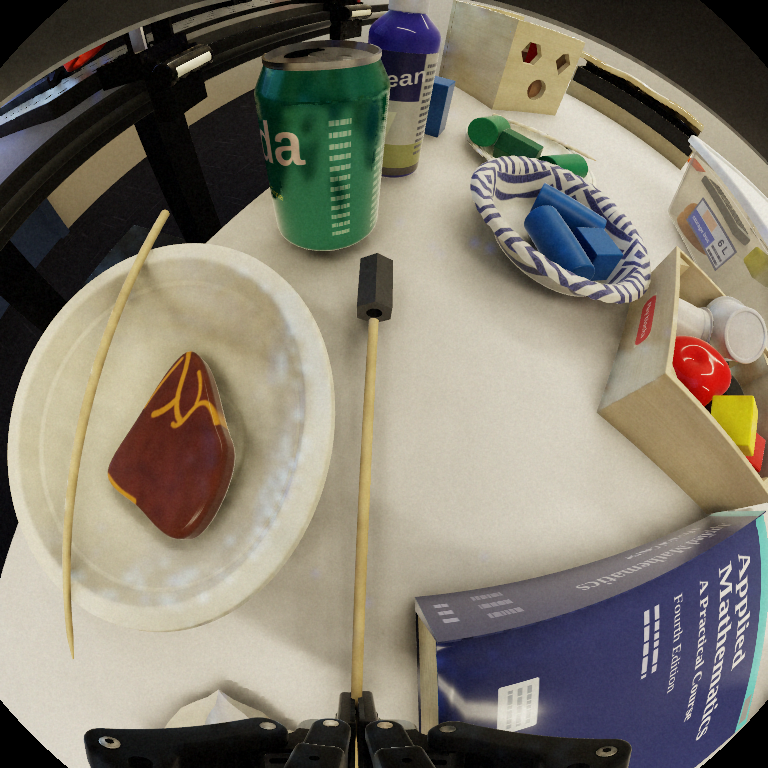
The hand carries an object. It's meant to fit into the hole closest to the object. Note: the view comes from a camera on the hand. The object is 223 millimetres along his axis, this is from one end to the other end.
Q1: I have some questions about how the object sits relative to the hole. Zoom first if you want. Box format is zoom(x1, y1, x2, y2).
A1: zoom(320, 280, 420, 380)
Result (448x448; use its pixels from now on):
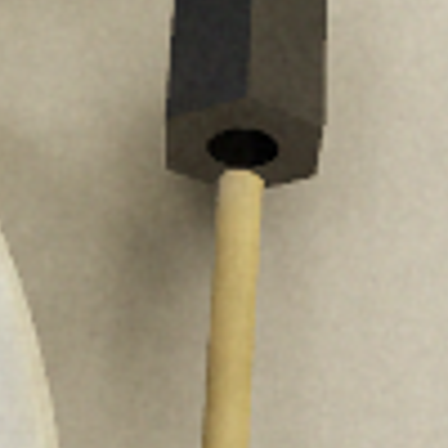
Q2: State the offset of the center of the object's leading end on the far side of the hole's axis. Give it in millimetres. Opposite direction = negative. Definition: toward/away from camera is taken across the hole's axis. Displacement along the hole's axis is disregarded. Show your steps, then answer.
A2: Leading end at [240, 179], hole at [243, 148]
Gap along the axis ≈ 6.2 mm
Pushed straight in, it lands at [242, 130]
Its miss has a component of 18.3 px nearer to the camera
Scale that way ≈ 5.26 px/mm
Offset = 18.3 / 5.26 = 3.5 mm
Final answer: -3.5
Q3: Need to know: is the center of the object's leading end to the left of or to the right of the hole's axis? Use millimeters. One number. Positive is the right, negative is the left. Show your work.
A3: Leading end at [240, 179], hole at [243, 148]
Gap along the axis ≈ 6.2 mm
Pushed straight in, it lands at [242, 130]
Its miss has a component of 1.1 px to the left
Scale that way ≈ 9.42 px/mm
Offset = 1.1 / 9.42 = 0.1 mm
Final answer: -0.1
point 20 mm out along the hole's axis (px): [236, 312]
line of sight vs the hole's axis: 56°
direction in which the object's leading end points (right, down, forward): [0.04, -0.93, 0.37]
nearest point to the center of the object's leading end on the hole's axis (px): [241, 197]
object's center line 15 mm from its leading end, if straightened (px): [235, 307]
